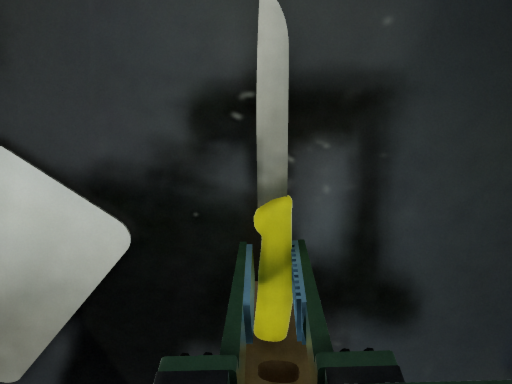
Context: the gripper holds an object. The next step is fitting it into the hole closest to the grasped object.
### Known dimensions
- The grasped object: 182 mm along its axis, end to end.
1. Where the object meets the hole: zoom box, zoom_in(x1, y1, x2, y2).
zoom_in(180, 200, 360, 380)
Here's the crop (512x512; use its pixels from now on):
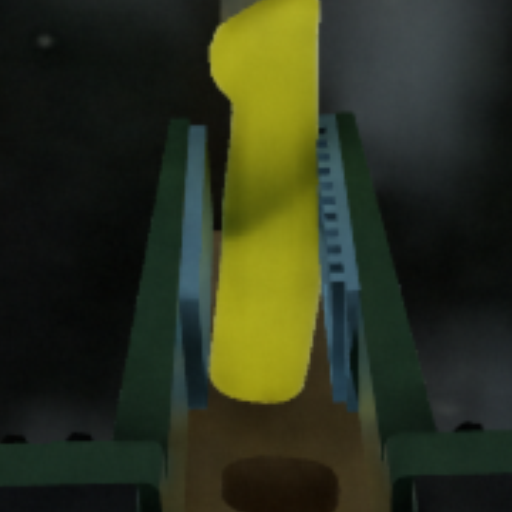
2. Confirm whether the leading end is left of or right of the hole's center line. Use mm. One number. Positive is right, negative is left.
-5.0
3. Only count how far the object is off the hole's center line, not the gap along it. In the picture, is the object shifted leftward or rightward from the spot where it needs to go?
It's shifted leftward.
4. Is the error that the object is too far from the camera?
Yes
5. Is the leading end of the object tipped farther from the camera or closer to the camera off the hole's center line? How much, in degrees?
0 deg
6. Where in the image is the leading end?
(259, 393)
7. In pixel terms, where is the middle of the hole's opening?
(280, 487)
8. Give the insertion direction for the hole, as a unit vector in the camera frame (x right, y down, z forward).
[-0.01, 0.88, 0.48]
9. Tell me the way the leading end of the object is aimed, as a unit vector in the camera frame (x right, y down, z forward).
[-0.01, 0.88, 0.47]
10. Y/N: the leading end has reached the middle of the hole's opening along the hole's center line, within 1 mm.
no
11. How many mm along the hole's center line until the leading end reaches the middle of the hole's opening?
11.1 mm
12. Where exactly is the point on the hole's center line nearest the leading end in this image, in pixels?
(282, 449)
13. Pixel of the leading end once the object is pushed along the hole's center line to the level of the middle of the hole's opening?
(258, 431)
